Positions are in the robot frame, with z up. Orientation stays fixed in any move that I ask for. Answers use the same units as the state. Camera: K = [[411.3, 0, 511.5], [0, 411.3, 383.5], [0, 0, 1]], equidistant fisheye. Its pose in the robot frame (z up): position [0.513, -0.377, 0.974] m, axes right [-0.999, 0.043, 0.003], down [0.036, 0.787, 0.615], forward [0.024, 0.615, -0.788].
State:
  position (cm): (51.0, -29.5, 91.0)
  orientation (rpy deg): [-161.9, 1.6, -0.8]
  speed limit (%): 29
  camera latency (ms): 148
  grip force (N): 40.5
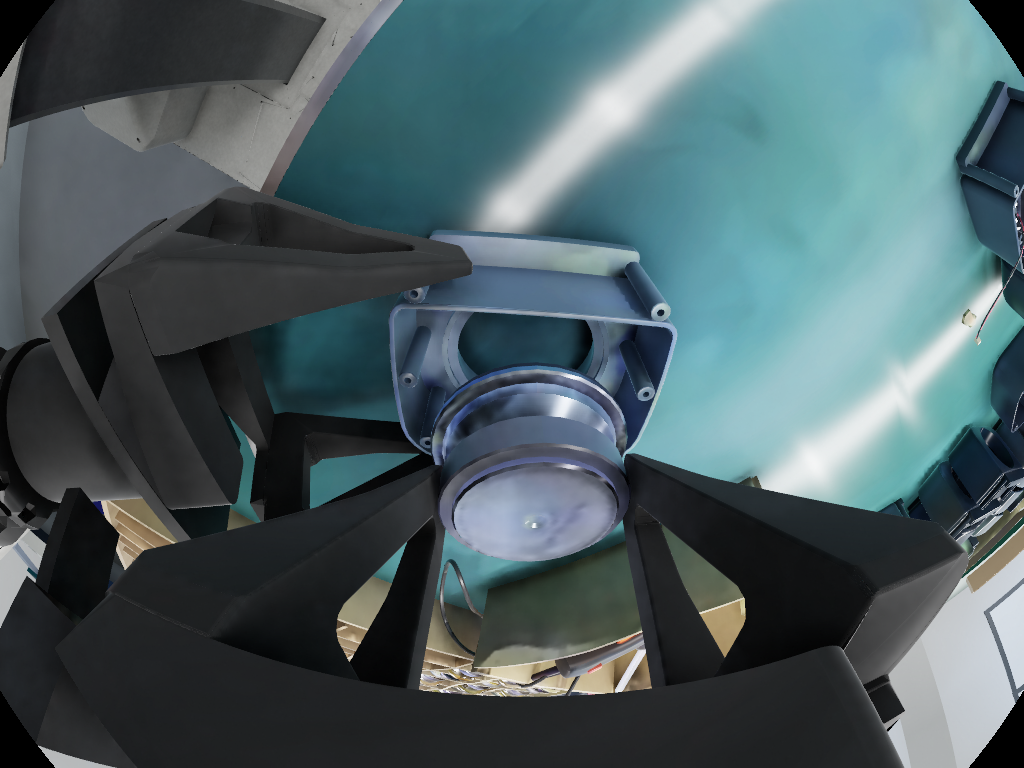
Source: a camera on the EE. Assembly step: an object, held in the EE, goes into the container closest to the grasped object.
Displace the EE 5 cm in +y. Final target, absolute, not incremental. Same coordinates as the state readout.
(51.0, -24.5, 91.0)
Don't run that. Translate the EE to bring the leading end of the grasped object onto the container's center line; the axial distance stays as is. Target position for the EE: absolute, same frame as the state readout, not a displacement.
(51.0, -29.8, 91.0)
